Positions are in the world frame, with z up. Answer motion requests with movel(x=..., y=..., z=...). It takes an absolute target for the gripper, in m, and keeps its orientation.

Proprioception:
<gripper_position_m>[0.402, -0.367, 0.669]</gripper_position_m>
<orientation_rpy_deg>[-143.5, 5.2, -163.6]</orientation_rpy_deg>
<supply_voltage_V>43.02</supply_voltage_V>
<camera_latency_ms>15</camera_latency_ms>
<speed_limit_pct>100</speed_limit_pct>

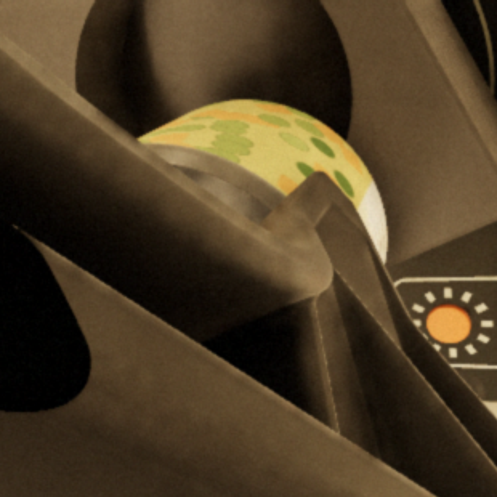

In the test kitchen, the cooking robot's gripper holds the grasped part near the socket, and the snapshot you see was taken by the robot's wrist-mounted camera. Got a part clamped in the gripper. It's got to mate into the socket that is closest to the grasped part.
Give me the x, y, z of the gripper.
[0.402, -0.367, 0.669]
